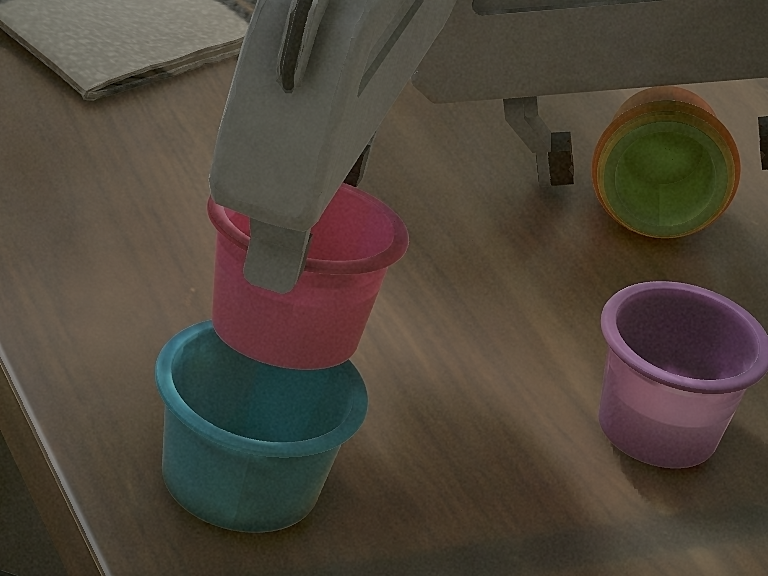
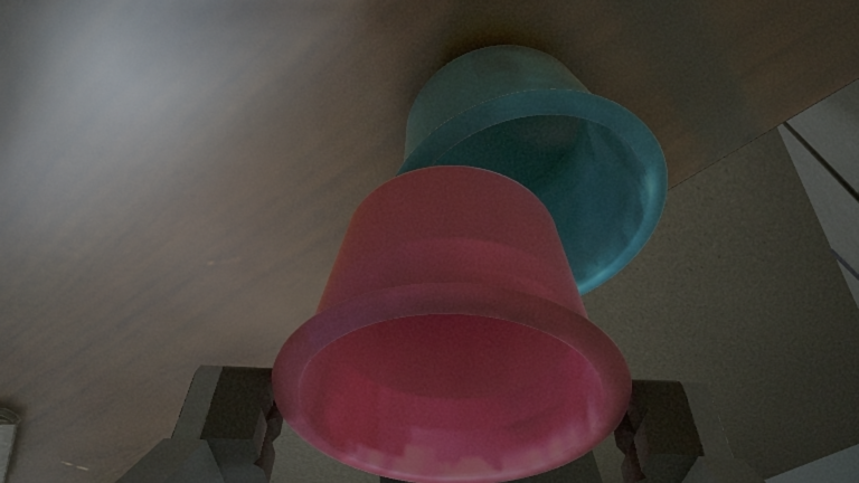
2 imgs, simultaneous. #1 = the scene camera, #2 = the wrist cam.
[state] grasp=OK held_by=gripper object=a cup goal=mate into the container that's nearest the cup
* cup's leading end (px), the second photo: (451, 245)
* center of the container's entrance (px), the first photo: (263, 381)
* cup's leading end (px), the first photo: (284, 332)
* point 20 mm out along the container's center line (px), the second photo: (545, 277)
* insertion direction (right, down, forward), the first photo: [-0.20, 0.79, 0.58]
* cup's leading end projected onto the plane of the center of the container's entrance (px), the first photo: (280, 348)
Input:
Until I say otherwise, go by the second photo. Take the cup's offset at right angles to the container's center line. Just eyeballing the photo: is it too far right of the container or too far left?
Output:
It's too far left.
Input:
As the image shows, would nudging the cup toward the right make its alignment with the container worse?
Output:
No
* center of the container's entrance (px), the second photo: (527, 222)
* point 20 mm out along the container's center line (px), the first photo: (273, 336)
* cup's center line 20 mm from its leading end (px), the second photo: (450, 307)
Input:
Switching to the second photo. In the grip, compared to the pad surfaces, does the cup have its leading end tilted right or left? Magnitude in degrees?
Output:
0°
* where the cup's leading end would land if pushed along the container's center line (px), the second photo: (447, 227)
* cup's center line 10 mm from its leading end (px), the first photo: (289, 308)
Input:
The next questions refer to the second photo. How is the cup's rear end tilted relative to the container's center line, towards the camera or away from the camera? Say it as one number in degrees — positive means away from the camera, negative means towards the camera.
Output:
0
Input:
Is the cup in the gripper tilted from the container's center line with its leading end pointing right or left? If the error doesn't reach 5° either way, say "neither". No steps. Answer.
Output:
right
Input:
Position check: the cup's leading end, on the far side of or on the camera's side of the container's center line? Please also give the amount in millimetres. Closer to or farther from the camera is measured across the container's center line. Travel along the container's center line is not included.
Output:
6 mm to the camera's side
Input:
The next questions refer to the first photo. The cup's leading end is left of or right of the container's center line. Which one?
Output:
right
